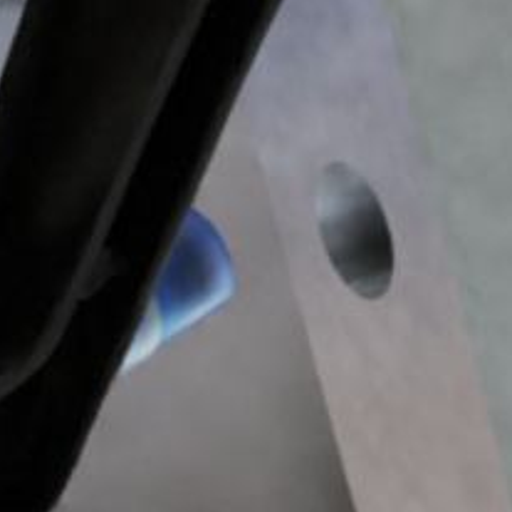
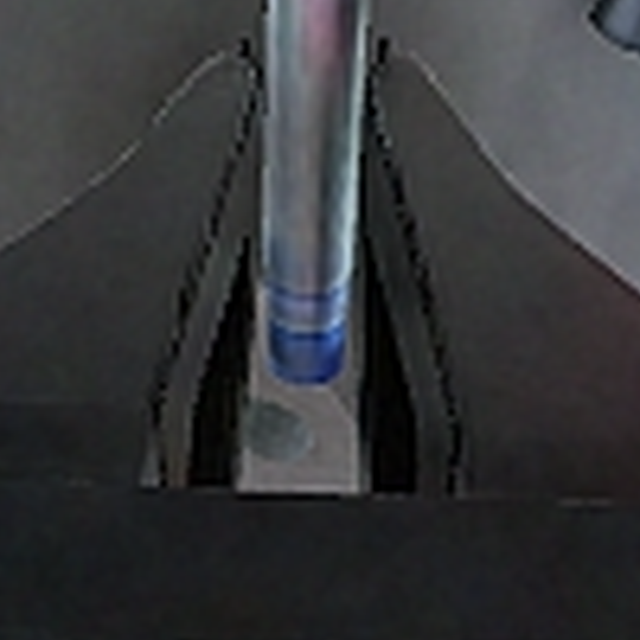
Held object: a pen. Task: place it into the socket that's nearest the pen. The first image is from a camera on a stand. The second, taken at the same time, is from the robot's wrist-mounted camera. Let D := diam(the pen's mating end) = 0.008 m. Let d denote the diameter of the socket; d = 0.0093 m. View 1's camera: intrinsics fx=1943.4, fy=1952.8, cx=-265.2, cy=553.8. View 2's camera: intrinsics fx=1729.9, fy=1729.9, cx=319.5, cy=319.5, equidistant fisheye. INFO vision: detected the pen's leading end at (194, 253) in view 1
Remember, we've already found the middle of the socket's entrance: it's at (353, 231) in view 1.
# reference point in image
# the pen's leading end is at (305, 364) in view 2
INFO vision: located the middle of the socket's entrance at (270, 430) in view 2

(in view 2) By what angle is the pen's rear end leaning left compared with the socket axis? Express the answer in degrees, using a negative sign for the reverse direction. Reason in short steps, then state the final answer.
Leading end at (305, 364)
30 mm back along its center line: (314, 100)
If it were straight, that would be at (419, 116)
The difference has a component of 102.2 px left
At about 11.27 px/mm, that's 102.2 / 11.27 = 9.1 mm
Its rear end leans asin(9.1 / 30) = 18° that way, so its leading end points right
Answer: 18

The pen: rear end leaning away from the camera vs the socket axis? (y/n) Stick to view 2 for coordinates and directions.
no

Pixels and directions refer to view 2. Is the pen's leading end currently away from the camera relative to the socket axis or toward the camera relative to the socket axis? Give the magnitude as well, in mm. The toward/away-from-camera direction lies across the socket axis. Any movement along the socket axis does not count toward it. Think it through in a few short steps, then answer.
View 2: leading end at (305, 364), socket at (270, 430)
View 1: leading end at (194, 253), socket at (353, 231)
Let g be the gap along the axis, d the offset away from view 2's camera, and s the offset to the right in view 2
s ≈ 0.4 mm
In view 2 it looks 7.3 mm out along the axis: 0.78 g + 0.62 d = 7.3
In view 1 it looks -2.0 mm across the axis (down is positive): 0.63 d - 0.78 s = -2.0
Solving: g = 11.5 mm, d = -2.7 mm
Answer: 2.7 mm toward
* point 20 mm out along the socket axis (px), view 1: (72, 330)
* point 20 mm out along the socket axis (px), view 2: (338, 282)
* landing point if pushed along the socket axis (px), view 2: (267, 446)
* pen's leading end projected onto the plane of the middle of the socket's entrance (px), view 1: (355, 196)

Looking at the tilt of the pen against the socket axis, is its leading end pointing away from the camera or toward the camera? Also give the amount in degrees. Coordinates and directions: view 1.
15° away
